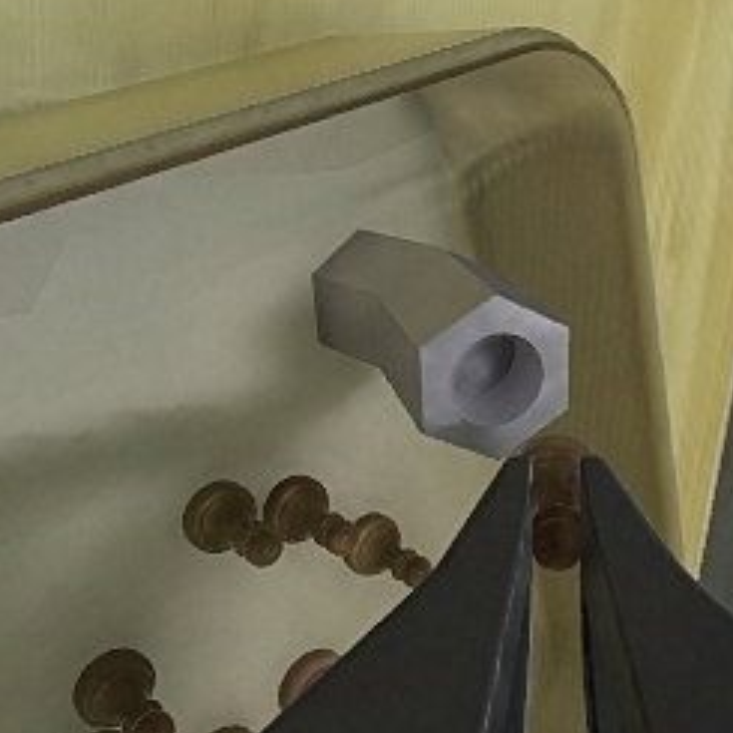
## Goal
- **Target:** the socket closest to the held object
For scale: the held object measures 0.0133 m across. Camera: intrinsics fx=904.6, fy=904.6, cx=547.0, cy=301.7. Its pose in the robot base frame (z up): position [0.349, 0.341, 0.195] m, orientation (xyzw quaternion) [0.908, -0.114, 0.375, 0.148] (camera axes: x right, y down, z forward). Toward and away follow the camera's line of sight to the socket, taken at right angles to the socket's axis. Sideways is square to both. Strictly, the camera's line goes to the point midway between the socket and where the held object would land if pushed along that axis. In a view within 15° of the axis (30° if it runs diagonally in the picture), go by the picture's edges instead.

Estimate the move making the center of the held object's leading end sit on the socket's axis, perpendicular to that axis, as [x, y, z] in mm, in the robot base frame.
[-1.7, 8.8, -0.7]
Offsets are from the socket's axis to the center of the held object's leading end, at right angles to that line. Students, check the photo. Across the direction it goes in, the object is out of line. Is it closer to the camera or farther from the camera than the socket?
Farther
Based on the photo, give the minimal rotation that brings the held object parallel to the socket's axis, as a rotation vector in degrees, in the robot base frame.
[2, 23, 1]
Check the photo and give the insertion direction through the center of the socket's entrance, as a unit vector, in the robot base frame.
[0.39, 0.00, -0.92]
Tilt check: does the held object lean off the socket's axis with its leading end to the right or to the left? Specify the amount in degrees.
right, 19.0°
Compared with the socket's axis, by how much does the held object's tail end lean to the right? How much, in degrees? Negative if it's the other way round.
-19.0
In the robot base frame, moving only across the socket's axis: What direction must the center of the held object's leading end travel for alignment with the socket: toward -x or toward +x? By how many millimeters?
-x, 1.7 mm
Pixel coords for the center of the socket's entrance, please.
(497, 380)
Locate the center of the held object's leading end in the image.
(555, 474)
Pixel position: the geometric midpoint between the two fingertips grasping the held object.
(556, 493)
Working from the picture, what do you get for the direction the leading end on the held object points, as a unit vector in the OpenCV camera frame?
[0.01, -0.33, 0.94]
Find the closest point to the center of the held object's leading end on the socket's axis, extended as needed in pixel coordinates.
(537, 423)
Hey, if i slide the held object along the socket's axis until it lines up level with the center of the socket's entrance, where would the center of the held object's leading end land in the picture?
(514, 427)
